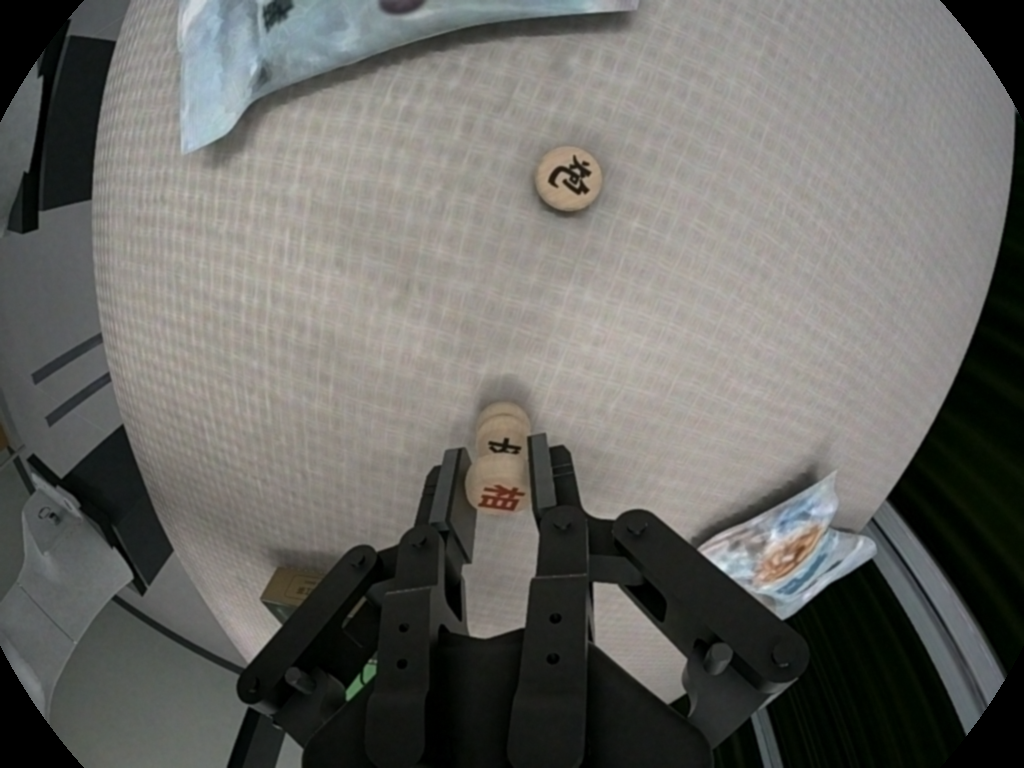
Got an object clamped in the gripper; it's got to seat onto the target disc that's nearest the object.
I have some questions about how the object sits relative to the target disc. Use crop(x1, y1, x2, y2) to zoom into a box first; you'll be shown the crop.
crop(410, 320, 620, 530)
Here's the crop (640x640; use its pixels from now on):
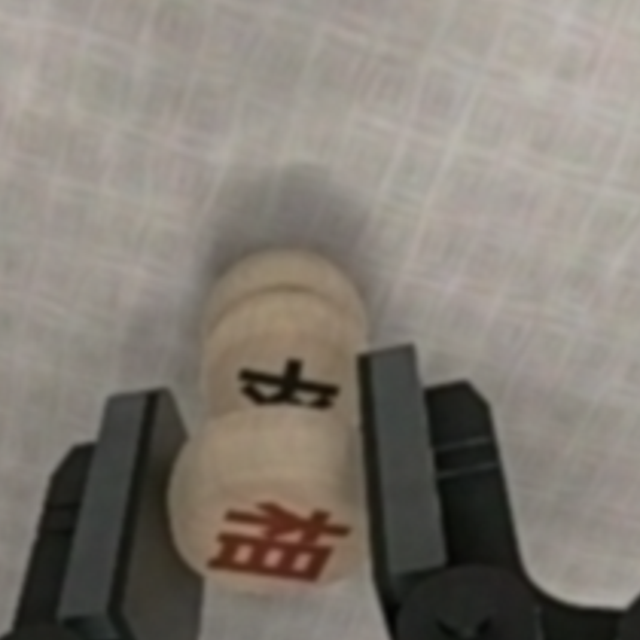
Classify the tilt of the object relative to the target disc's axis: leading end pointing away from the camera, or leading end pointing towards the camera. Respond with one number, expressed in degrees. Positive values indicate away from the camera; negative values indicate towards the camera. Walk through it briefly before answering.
Leading end at (277, 466)
10 mm back along its center line: (279, 536)
If it were straight, that would be at (272, 524)
The difference has a component of 12.6 px away from the camera
At about 6.64 px/mm, that's 12.6 / 6.64 = 1.9 mm
Its rear end leans asin(1.9 / 10) = 11° that way, so its leading end points towards the camera
Answer: -11
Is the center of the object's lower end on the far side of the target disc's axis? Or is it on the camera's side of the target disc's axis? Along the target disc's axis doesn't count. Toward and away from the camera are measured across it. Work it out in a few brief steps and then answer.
Leading end at (277, 466), target disc at (285, 399)
Gap along the axis ≈ 27.5 mm
Pushed straight on, it lands at (287, 334)
Its miss has a component of 64.2 px towards the camera
Scale that way ≈ 5.97 px/mm
Offset = 64.2 / 5.97 = 10.8 mm
Answer: Camera's side
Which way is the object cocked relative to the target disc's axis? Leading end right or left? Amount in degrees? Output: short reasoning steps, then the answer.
Leading end at (277, 466)
10 mm back along its center line: (279, 536)
If it were straight, that would be at (272, 524)
The difference has a component of 7.7 px right
At about 9.17 px/mm, that's 7.7 / 9.17 = 0.8 mm
Its rear end leans asin(0.8 / 10) = 5° that way, so its leading end points left
Answer: 5° left
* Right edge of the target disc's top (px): (369, 405)
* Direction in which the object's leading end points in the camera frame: [-0.04, -0.62, 0.79]
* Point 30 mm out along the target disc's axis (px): (274, 547)
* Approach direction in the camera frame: [0.03, -0.45, 0.89]
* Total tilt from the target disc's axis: 12°
